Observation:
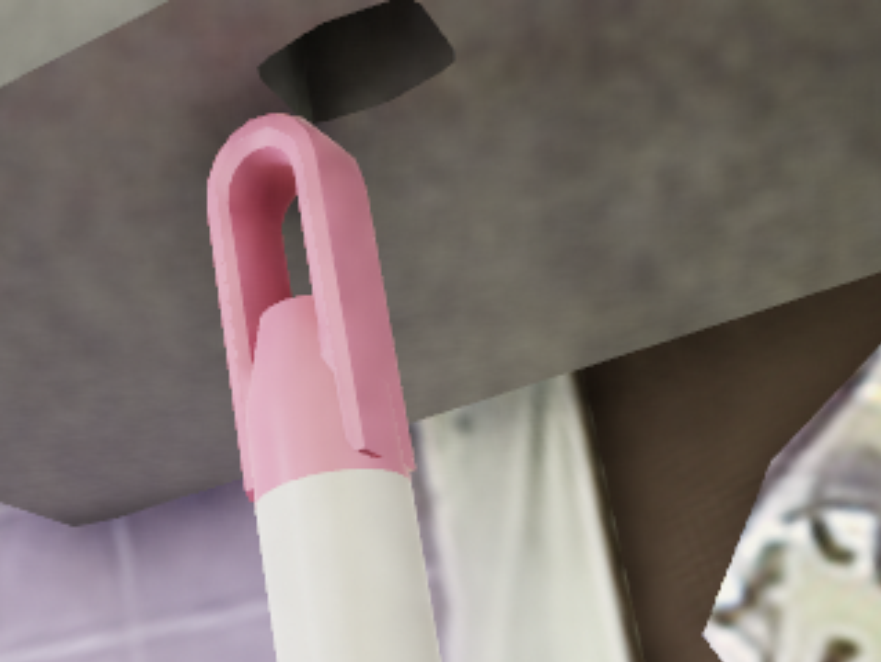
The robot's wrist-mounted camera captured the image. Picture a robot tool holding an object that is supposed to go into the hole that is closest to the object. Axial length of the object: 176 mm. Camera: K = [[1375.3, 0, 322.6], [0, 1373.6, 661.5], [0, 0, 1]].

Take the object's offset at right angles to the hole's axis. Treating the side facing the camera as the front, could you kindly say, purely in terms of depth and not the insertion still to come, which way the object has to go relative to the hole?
Toward the front
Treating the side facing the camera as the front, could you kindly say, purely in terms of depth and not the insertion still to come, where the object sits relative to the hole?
Behind it
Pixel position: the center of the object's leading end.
(277, 134)
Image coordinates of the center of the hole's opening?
(357, 64)
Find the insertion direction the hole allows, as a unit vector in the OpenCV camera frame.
[-0.14, -0.97, 0.20]
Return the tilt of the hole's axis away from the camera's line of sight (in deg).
55°
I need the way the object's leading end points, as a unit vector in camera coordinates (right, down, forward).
[-0.15, -0.97, 0.20]
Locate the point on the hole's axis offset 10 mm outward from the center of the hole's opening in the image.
(375, 170)
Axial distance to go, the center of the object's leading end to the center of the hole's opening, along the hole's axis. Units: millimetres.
3 mm
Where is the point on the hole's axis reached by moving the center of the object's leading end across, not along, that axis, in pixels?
(363, 98)
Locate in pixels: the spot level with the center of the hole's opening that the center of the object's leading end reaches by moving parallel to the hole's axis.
(272, 101)
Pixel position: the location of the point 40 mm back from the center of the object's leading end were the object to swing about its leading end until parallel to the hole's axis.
(345, 579)
